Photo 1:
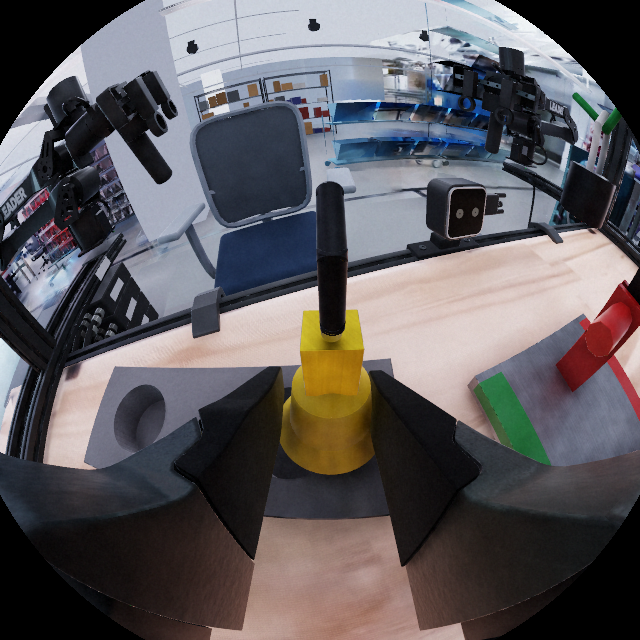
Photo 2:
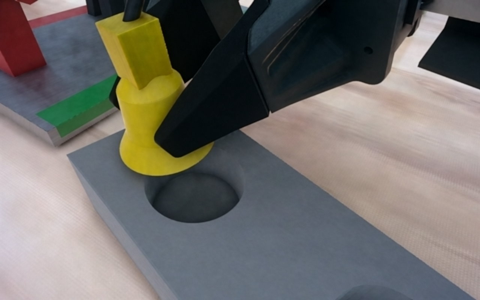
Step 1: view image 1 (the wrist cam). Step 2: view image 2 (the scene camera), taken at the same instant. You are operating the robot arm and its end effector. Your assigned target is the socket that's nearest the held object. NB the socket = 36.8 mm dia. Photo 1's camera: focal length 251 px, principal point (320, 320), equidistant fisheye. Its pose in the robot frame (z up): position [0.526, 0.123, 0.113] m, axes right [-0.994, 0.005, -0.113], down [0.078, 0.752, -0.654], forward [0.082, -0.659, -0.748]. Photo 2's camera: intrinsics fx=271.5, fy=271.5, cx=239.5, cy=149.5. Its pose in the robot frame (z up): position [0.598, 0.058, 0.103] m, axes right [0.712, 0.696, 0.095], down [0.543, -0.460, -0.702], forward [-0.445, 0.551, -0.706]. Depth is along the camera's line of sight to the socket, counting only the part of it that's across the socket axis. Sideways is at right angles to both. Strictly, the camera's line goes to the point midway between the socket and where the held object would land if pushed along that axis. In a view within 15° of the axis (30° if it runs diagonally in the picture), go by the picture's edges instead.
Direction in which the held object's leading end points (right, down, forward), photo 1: [0.03, 0.76, 0.65]
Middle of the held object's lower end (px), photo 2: (168, 137)
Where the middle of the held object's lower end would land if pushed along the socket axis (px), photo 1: (332, 430)
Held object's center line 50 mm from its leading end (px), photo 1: (331, 299)
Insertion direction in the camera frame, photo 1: [0.11, 0.65, 0.75]
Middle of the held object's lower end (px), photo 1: (331, 423)
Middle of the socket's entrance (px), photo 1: (288, 430)
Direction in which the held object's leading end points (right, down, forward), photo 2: [0.06, 0.67, 0.74]
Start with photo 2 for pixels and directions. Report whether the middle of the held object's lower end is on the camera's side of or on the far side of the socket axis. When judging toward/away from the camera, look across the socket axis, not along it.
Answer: Far side
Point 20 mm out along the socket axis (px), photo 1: (274, 412)
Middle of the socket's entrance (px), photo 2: (196, 178)
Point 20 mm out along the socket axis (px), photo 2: (194, 139)
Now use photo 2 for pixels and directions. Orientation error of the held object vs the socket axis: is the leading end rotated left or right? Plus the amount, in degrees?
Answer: Right, 9 degrees
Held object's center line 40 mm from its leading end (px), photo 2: (130, 31)
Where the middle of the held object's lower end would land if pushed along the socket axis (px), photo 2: (170, 154)
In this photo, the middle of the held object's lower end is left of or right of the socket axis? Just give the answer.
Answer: Left
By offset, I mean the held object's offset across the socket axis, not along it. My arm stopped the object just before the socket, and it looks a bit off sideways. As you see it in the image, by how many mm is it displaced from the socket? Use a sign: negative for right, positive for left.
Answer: +8.8 mm
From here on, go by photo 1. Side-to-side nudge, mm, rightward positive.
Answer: -14.3 mm
